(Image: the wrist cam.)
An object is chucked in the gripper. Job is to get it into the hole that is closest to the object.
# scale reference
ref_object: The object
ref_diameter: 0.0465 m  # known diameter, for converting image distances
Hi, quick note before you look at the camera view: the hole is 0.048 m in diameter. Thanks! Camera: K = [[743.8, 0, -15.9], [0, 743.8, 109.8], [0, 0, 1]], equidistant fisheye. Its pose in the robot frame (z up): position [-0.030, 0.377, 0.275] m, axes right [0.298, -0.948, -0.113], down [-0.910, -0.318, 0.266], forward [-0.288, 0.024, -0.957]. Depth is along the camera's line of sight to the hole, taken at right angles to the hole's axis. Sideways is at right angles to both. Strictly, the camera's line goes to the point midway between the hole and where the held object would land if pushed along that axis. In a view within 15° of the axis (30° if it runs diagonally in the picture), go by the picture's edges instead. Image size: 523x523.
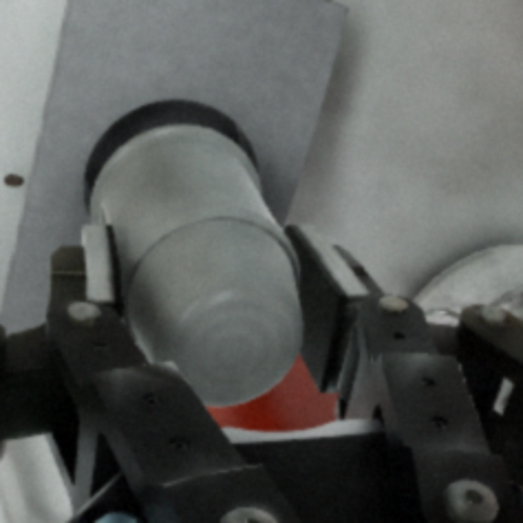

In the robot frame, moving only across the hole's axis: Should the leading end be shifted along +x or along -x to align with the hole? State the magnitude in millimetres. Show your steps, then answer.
Move right ≈ 0.7 mm, along [0.64, -0.77, 0.00]
Move to the far side ≈ -4.5 mm, along [-0.77, -0.64, 0.00]
x: 0.7 × 0.64 + -4.5 × -0.77 = 3.9 mm
=> 3.9 mm +x

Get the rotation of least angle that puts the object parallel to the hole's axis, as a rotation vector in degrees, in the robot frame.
[-1, -1, 0]

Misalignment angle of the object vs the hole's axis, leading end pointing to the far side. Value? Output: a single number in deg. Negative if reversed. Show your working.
If it were straight, the object would be seen about 24° from end-on
It's seen about 24° from end-on
Its back end leans 24 - 24 = 0°
=> 0

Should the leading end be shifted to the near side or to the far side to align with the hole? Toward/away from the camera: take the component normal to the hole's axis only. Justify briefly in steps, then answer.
Leading end at [176, 206], hole at [172, 186]
Gap along the axis ≈ 3.2 mm
Pushed straight in, it lands at [174, 202]
Its miss has a component of 15.3 px to the far side
Scale that way ≈ 3.4 px/mm
Offset = 15.3 / 3.4 = 4.5 mm
=> near side

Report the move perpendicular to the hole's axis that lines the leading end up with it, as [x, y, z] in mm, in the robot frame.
[3.9, 2.3, 0.0]

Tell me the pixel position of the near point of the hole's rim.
[144, 105]

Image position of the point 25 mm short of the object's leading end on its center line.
[191, 246]

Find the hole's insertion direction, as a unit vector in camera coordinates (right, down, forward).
[0.11, -0.27, 0.96]

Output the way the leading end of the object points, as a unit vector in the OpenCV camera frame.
[0.09, -0.25, 0.96]

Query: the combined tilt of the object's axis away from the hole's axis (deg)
2
